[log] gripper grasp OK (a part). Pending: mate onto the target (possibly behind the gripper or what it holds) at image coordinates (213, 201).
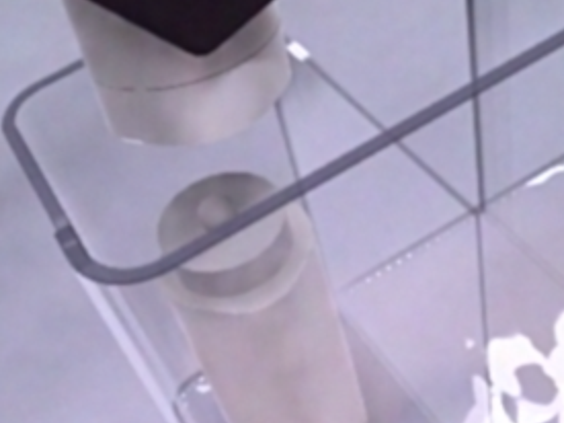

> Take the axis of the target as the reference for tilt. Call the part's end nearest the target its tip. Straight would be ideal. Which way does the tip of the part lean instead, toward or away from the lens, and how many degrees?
Toward the lens, 10°
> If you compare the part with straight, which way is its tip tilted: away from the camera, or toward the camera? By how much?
Toward the camera, 10 degrees
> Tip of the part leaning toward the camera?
Yes
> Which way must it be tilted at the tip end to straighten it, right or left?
right
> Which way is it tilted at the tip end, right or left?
left
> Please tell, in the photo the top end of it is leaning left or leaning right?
right
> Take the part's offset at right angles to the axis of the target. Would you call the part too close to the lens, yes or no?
No
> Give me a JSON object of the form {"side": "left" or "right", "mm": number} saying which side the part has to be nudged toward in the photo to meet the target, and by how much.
{"side": "left", "mm": 3.1}
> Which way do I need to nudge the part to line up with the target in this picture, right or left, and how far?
Left, 3.1 mm
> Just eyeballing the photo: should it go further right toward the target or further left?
It should go further left.
